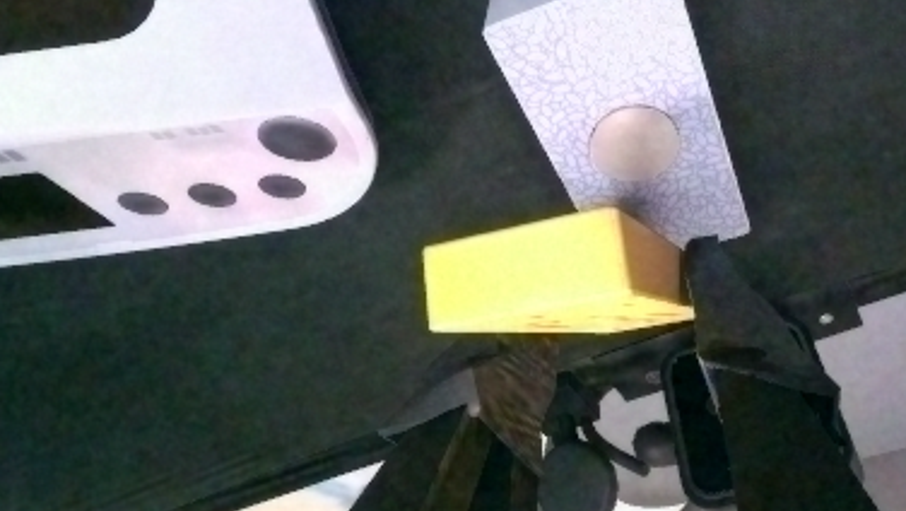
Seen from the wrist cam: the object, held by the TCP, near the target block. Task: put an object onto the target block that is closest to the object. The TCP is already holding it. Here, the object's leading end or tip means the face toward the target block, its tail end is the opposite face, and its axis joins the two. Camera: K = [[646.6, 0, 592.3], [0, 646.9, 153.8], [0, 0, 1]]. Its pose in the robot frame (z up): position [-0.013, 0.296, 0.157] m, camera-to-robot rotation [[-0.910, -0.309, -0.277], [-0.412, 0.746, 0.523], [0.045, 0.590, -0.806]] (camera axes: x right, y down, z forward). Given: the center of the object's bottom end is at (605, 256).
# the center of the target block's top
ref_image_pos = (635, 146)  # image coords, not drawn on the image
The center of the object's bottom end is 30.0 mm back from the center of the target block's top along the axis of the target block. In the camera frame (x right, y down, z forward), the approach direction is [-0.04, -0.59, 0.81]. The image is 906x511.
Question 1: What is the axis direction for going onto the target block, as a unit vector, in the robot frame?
[0.00, 0.00, -1.00]
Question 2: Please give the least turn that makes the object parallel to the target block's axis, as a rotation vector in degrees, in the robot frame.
[29, 21, 0]
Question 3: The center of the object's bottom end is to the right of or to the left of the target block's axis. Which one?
Left
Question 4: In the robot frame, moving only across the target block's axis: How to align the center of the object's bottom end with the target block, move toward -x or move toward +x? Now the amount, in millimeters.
-x, 6.8 mm
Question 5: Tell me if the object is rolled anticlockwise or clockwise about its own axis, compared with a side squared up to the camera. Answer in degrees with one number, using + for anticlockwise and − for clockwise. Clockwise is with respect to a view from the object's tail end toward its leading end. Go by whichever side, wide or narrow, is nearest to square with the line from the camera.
15.7
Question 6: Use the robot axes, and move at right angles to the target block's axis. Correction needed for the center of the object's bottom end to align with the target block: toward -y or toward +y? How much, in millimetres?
-y, 4.4 mm
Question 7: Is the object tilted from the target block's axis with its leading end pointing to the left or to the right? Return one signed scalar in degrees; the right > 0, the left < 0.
-2.3
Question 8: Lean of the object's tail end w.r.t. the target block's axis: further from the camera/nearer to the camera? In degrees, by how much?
Further, 35.7°
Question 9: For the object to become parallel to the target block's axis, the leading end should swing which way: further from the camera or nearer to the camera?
Further
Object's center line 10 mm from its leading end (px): (614, 317)
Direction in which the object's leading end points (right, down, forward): [-0.15, -0.94, 0.31]
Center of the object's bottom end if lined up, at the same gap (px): (652, 250)
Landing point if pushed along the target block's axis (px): (596, 152)
